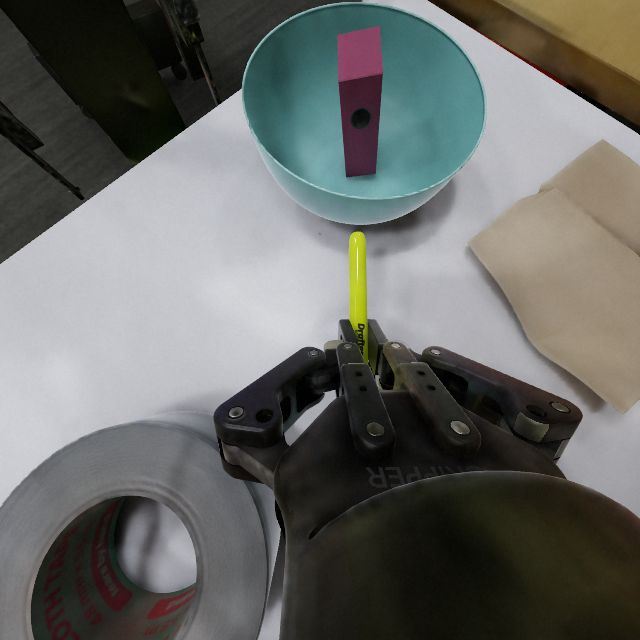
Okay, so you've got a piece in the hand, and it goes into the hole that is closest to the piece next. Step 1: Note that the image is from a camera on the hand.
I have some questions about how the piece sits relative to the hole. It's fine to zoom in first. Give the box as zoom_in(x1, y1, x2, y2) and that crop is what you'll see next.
zoom_in(220, 90, 510, 380)
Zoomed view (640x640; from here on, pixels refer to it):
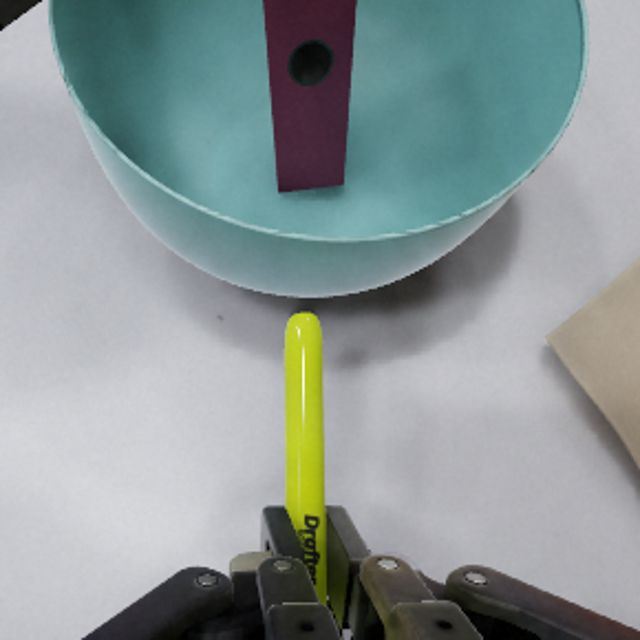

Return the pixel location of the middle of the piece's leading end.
(303, 316)

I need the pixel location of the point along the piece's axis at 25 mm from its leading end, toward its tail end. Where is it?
(304, 397)

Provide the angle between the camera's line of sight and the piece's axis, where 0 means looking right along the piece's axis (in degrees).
68°

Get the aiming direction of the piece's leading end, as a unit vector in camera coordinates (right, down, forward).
[-0.01, -1.00, 0.05]

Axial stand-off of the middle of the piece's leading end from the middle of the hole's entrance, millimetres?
87.2 mm

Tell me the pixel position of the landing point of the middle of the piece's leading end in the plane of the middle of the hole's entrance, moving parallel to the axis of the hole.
(294, 89)

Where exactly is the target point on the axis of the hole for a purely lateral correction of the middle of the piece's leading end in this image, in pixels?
(321, 300)

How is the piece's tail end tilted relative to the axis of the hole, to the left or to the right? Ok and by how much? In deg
left, 1°

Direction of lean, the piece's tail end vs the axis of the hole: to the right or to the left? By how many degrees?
left, 1°

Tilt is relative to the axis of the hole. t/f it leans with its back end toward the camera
false

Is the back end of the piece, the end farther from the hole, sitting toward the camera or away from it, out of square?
Away from it

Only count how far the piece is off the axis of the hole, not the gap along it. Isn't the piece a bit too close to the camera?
No

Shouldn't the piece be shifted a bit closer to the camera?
Yes

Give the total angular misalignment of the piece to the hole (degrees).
10°
